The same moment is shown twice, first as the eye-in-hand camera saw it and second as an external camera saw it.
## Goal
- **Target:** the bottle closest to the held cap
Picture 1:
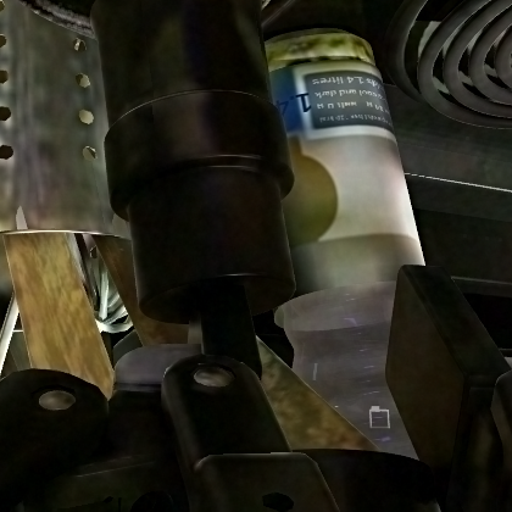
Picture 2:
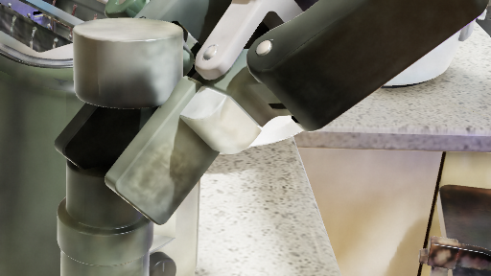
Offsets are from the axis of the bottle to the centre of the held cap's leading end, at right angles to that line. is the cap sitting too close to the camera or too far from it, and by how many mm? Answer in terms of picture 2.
too close to the camera, 11 mm
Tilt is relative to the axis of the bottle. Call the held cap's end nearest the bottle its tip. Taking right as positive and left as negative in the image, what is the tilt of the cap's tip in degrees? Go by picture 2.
2°
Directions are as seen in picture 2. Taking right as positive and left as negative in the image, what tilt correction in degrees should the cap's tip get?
-2°
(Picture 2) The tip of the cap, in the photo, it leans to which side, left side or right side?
right
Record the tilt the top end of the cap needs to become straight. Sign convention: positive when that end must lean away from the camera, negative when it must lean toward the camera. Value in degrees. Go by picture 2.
-8°
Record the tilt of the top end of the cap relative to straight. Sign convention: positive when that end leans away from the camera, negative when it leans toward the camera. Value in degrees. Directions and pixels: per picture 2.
8°
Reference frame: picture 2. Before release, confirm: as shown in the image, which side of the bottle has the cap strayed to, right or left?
Right
